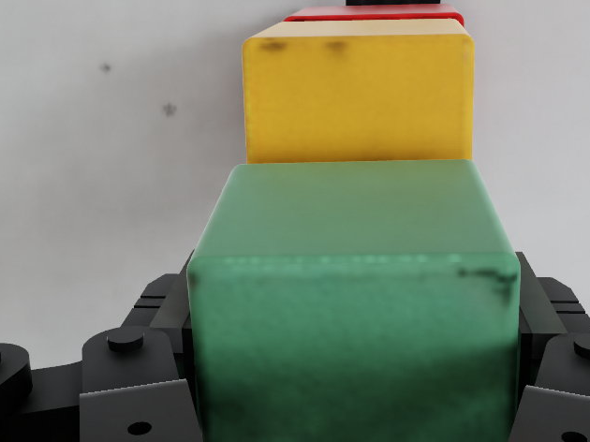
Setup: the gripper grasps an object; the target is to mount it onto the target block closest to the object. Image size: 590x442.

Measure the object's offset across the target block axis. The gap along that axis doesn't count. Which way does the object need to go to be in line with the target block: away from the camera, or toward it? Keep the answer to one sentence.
It needs to go toward the camera.
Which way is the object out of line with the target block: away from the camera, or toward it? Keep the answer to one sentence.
It is out of line away from the camera.
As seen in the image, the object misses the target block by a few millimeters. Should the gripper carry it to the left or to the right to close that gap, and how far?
To the left, 4.5 mm
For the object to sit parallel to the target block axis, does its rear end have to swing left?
Yes
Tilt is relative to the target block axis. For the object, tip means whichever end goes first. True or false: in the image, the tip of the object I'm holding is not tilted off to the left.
False
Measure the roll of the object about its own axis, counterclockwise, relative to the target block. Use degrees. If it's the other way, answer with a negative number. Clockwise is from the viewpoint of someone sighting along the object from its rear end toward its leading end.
1
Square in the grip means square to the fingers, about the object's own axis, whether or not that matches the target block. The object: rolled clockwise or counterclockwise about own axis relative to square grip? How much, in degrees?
1° counterclockwise
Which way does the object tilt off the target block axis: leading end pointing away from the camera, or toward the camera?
Toward
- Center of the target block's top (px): (356, 152)
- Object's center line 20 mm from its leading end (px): (355, 318)
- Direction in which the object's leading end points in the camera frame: [0.07, -0.31, 0.95]
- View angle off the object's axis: 25°
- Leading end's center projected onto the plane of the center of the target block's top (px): (358, 254)
